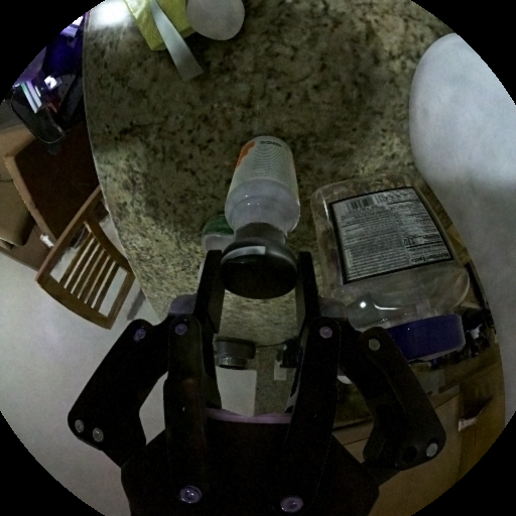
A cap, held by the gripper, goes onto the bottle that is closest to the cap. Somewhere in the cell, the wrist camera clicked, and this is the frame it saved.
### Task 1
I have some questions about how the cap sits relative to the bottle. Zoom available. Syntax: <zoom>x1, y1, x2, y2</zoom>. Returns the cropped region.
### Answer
<zoom>200, 180, 320, 300</zoom>
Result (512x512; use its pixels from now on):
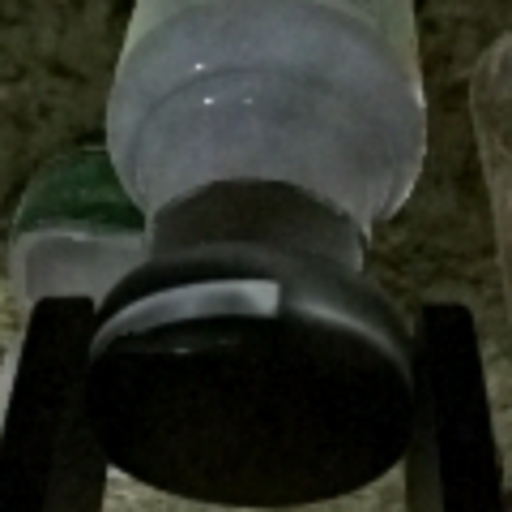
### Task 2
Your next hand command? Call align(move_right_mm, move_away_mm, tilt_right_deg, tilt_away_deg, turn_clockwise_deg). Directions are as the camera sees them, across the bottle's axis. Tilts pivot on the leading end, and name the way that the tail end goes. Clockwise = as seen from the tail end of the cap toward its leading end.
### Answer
align(-0.3, 0.4, -1, 0, 0)
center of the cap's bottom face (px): [251, 343]
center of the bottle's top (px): [255, 260]
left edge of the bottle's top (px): [140, 251]
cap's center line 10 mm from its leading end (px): [247, 411]
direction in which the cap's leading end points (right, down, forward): [0.05, -0.81, 0.58]
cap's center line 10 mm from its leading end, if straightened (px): [246, 412]
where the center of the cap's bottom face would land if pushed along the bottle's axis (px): [258, 258]
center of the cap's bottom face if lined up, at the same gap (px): [248, 345]
